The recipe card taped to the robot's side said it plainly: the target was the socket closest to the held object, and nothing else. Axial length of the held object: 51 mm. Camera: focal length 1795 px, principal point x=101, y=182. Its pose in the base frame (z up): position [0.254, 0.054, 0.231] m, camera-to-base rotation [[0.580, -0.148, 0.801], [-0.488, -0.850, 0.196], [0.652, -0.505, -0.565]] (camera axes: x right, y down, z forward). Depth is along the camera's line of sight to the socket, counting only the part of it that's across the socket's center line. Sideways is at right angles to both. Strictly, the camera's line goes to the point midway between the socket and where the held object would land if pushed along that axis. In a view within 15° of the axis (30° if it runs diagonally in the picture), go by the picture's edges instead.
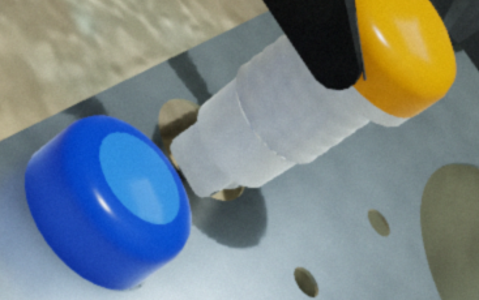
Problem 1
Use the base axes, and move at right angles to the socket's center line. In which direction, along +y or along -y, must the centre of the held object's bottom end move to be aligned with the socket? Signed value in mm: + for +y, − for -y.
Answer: 3.6

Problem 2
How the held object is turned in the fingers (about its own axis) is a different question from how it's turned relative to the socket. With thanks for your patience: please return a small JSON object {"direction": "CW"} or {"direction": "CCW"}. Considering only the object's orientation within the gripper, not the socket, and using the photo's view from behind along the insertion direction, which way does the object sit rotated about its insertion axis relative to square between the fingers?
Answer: {"direction": "CW"}

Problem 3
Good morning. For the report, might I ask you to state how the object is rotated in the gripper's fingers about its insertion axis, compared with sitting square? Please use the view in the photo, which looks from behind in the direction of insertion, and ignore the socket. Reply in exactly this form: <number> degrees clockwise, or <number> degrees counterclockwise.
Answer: 12 degrees clockwise

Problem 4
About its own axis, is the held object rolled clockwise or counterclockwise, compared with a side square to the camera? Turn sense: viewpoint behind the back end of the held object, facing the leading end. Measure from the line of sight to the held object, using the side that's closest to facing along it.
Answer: Clockwise

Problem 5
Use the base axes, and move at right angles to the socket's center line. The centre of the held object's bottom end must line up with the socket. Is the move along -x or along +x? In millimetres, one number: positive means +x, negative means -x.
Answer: 5.0

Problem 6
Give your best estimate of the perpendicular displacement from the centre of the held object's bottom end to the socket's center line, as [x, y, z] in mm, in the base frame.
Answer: [5.0, 3.6, 0.0]

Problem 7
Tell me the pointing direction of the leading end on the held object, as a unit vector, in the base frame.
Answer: [0.01, 0.02, -1.00]

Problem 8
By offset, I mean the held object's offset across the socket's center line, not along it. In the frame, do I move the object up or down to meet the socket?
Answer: up

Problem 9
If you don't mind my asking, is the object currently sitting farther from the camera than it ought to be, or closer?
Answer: closer

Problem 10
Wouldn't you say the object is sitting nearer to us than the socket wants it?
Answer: Yes

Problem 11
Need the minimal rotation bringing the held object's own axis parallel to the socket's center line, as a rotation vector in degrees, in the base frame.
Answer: [-1, 0, 0]

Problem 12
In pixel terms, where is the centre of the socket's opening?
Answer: x=202, y=149

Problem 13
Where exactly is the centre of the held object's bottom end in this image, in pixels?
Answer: x=199, y=168

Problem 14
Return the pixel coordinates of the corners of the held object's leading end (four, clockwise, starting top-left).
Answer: x=162, y=146, x=204, y=135, x=235, y=189, x=194, y=202

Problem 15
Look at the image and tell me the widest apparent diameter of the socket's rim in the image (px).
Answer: 119 px

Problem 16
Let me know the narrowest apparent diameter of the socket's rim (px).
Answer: 62 px

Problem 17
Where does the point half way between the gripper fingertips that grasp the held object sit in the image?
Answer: x=382, y=58

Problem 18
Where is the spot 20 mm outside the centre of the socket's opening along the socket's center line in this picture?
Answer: x=281, y=90

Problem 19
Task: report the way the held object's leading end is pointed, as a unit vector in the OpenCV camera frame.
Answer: [-0.66, 0.49, 0.57]

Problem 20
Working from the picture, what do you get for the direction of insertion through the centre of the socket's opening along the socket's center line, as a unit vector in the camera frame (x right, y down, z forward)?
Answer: [-0.65, 0.51, 0.57]

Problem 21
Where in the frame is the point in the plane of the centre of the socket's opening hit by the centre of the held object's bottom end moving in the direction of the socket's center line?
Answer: x=197, y=169
